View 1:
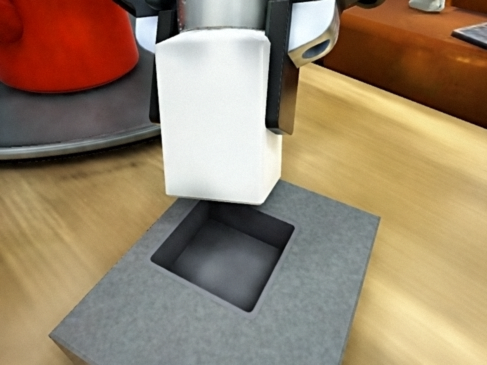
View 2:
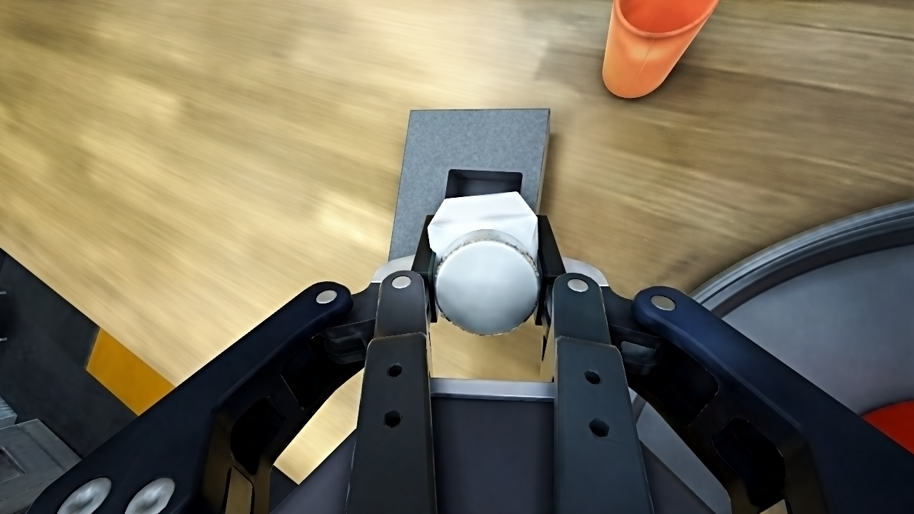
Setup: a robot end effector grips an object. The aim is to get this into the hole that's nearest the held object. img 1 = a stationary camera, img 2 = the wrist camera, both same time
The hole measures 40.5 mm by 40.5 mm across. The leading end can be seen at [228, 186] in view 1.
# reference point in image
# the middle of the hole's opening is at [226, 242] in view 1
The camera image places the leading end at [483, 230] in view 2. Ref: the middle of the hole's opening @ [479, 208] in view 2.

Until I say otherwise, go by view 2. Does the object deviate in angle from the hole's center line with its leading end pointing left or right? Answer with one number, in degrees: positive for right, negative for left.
-11
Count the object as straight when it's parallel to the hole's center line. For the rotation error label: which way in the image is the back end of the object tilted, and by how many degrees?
Right, 11°
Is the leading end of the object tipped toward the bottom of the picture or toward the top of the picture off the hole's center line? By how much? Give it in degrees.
24 degrees up
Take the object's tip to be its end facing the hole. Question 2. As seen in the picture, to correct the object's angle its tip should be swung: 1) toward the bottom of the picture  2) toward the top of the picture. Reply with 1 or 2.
1
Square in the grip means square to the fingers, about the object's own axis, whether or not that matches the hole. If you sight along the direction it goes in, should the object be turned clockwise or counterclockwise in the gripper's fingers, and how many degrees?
Clockwise, 6 degrees
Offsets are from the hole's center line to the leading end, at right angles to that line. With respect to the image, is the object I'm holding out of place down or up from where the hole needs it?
down
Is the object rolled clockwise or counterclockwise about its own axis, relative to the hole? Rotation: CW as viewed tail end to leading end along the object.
Counterclockwise
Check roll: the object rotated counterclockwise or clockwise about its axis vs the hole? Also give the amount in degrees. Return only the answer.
11 degrees counterclockwise
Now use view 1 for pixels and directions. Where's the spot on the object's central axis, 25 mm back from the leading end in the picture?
[227, 119]
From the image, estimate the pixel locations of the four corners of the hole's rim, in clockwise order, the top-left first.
[208, 189], [296, 226], [250, 314], [148, 259]
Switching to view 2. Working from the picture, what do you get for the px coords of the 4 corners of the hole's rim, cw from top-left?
[449, 168], [523, 172], [512, 250], [438, 241]
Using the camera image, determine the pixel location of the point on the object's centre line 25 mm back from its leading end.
[484, 247]
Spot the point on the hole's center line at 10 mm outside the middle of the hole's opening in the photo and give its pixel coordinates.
[475, 203]
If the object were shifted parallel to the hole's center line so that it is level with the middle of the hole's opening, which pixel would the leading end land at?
[489, 234]
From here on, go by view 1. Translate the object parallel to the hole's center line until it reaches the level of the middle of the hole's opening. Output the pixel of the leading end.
[227, 211]
